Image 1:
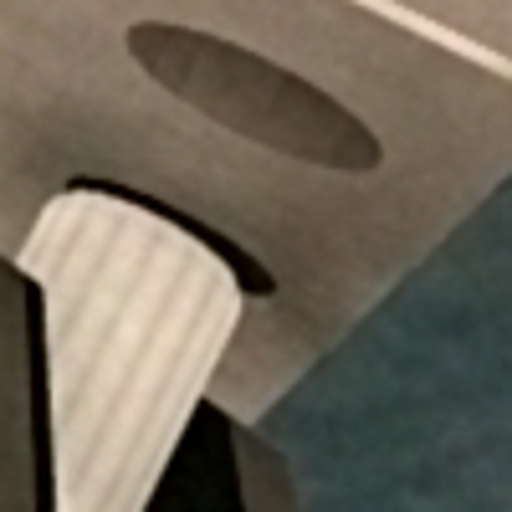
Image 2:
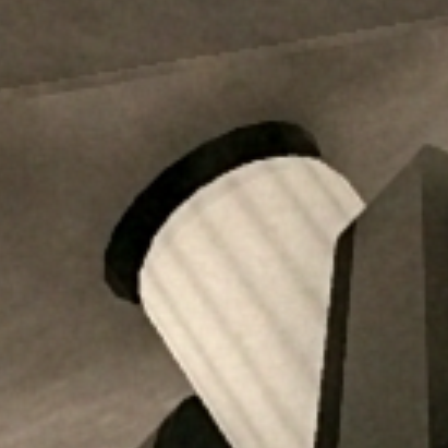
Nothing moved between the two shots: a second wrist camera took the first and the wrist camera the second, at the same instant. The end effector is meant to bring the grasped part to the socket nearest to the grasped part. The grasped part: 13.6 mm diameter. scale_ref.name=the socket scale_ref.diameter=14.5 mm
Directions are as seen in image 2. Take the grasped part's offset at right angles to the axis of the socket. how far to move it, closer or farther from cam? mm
closer, 1.6 mm
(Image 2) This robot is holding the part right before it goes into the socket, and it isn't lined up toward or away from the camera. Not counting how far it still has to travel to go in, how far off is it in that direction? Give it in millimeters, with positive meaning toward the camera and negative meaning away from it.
-1.6 mm
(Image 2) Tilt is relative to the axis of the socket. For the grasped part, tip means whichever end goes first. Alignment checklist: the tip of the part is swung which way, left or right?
right
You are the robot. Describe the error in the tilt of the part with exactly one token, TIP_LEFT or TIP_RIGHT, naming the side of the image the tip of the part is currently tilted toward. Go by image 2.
TIP_RIGHT
